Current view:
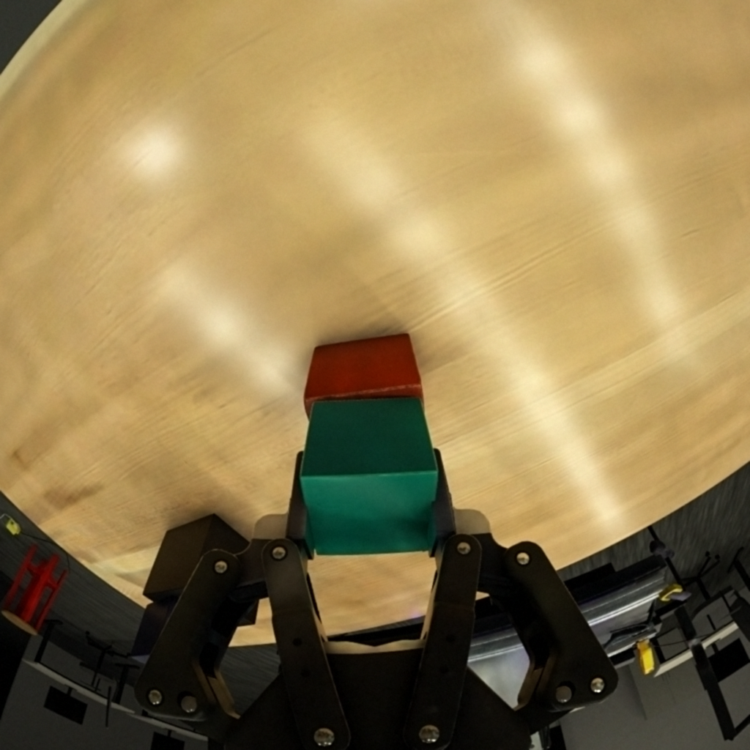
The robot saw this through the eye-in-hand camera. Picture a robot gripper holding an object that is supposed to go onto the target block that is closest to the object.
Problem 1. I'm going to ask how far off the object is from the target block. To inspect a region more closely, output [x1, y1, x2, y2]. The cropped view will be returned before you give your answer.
[230, 330, 470, 570]
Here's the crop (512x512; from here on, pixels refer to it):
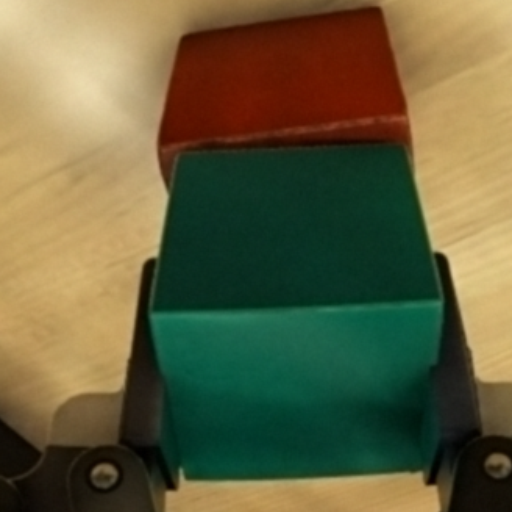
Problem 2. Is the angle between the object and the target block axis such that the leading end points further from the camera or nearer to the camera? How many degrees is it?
1 degree further
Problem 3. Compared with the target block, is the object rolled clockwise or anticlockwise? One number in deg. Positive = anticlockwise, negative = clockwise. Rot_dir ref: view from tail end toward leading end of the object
-6
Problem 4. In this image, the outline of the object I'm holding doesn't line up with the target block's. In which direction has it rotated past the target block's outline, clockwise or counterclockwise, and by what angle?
Clockwise, 6°.
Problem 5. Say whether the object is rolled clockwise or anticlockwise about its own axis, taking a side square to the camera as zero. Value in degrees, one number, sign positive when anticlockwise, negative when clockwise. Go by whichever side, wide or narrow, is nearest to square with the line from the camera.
1
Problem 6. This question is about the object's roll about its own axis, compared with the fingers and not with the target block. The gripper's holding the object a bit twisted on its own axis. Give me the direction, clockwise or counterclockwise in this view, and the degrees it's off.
Counterclockwise, 2°
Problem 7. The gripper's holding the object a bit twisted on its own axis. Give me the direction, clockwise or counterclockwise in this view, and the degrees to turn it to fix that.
Clockwise, 2°
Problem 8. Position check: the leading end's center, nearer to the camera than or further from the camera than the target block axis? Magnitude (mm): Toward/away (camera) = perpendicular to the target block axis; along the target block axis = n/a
0 mm
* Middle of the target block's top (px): [298, 231]
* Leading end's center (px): [296, 239]
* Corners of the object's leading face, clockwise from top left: [174, 150], [409, 140], [401, 312], [200, 321]
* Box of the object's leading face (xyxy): [174, 140, 409, 321]
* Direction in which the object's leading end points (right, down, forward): [-0.03, -0.49, 0.87]
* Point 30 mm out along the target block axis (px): [301, 338]
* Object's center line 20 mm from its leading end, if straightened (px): [298, 308]
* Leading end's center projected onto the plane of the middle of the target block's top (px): [296, 231]
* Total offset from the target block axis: 1 mm
